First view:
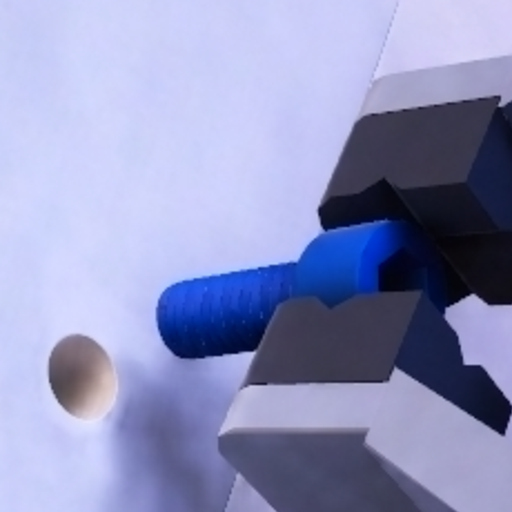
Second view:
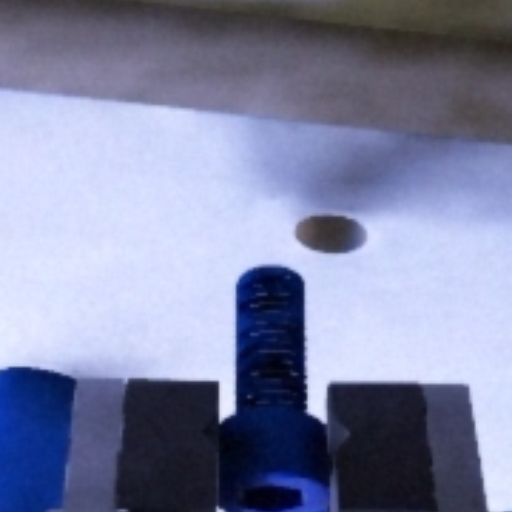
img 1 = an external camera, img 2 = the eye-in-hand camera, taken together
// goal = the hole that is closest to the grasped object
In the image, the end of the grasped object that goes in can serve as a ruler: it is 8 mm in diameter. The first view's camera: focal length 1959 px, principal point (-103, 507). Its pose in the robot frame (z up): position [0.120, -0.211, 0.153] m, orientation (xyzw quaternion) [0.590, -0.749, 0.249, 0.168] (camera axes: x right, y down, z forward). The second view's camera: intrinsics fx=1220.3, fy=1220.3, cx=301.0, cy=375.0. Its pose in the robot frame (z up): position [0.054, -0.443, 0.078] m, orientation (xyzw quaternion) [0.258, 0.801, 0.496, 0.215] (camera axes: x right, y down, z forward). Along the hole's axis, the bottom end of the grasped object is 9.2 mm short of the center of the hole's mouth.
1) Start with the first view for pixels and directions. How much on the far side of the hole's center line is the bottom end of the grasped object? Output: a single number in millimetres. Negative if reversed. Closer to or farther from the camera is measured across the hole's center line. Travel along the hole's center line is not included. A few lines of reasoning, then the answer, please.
The first view: leading end at (184, 320), hole at (83, 377)
The second view: leading end at (270, 282), hole at (331, 235)
Let g be the gap along the axis, d the offset away from the first view's camera, and s the offset downward in the first view
s ≈ -1.8 mm
In the first view it looks 11.5 mm out along the axis: 0.66 g + 0.75 d + 0.01 s = 11.5
In the second view it looks 6.1 mm out along the axis: 0.86 g - 0.35 d - 0.38 s = 6.1
Solving: g = 9.2 mm, d = 7.2 mm
Answer: 7.2
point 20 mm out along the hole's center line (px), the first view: (215, 328)
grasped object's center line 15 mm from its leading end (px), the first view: (296, 303)
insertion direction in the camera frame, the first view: [-0.55, 0.18, 0.82]
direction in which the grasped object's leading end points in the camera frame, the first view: [-0.59, 0.03, 0.81]
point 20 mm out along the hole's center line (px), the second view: (317, 383)
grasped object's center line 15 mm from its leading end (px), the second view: (271, 393)
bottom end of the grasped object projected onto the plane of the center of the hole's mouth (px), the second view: (277, 215)
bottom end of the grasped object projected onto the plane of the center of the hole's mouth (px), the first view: (126, 342)
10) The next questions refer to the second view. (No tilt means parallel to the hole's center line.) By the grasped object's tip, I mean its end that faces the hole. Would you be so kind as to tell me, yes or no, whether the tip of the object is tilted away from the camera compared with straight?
Yes
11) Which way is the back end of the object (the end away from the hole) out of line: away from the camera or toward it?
Toward it
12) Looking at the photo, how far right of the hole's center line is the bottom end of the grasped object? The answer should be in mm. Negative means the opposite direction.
-6.7
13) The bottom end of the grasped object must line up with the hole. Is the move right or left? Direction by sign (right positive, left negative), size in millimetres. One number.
6.7
